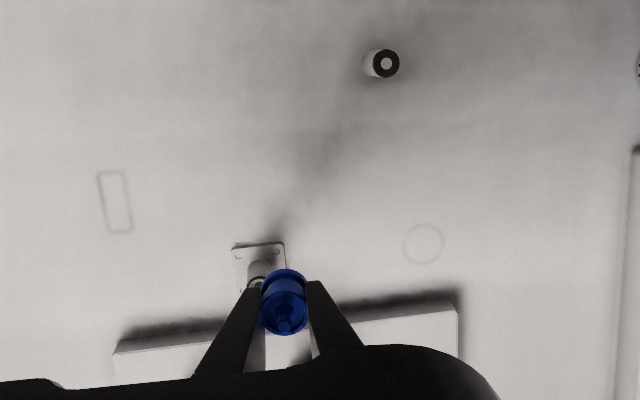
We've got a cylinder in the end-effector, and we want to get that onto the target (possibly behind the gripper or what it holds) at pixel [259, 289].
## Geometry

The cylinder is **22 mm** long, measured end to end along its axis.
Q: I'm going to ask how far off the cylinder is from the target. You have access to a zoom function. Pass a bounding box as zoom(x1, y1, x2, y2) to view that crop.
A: zoom(230, 220, 360, 350)
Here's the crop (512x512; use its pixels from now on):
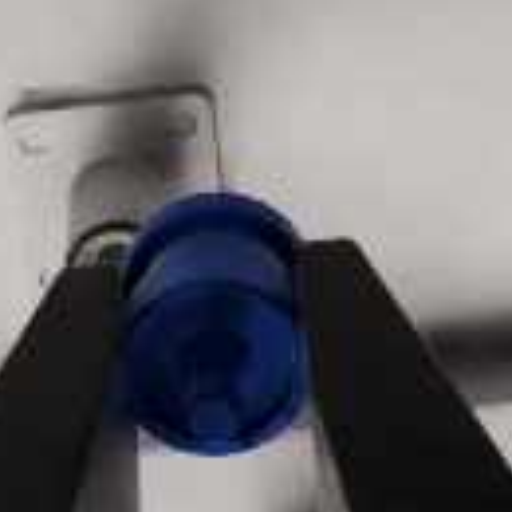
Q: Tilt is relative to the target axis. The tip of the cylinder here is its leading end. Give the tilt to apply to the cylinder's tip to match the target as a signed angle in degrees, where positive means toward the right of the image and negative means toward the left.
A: -3°
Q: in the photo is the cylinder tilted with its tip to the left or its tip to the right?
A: right
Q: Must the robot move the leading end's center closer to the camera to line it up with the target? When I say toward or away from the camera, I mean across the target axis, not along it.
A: No
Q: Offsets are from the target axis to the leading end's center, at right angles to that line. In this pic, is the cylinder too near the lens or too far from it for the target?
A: Too near
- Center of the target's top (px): (117, 274)
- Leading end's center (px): (217, 279)
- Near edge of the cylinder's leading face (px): (213, 188)
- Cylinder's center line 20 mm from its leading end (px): (214, 406)
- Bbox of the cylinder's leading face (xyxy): [120, 188, 314, 368]
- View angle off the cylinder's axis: 24°
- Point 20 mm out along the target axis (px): (117, 394)
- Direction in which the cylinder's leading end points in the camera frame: [-0.05, -0.25, 0.97]
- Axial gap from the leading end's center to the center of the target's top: 6.5 mm
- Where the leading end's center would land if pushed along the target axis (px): (214, 244)
